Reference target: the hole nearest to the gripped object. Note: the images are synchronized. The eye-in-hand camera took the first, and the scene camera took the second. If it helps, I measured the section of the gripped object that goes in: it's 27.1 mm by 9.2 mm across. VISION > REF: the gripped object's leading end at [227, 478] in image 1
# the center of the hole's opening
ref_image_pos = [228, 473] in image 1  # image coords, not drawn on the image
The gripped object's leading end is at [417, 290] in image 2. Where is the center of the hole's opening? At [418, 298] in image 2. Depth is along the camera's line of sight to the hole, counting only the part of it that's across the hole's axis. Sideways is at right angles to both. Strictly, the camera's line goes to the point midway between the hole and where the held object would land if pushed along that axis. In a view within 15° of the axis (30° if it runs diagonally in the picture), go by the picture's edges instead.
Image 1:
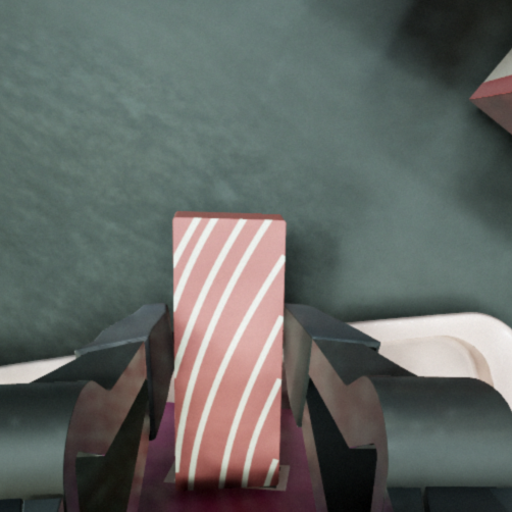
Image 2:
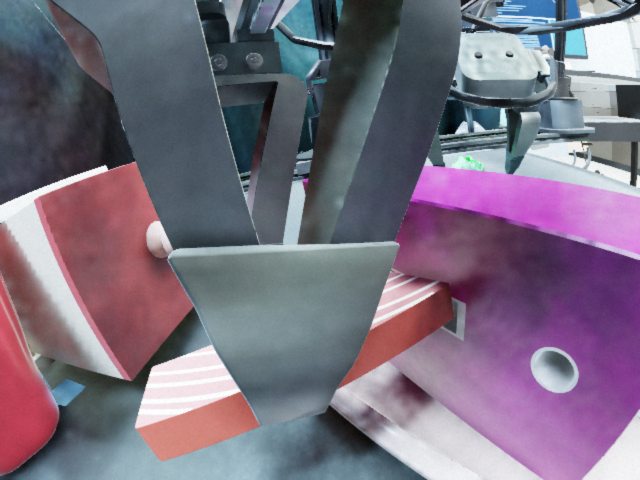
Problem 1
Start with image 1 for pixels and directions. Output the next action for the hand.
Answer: Twist the gripped object 13° clockwise, as seen from its rear end. Move the gripped object 3 mm further from the camera. Then push it straight in.
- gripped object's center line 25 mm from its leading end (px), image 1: [228, 392]
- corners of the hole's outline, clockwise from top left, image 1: [183, 460], [280, 466], [276, 488], [173, 480]
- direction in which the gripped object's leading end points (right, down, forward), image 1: [-0.03, 0.98, 0.18]
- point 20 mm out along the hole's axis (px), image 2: [360, 333]
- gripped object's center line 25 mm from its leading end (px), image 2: [339, 332]
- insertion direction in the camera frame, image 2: [0.86, -0.34, 0.37]
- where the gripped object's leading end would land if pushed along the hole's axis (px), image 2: [417, 290]
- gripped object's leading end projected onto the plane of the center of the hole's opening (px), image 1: [227, 479]
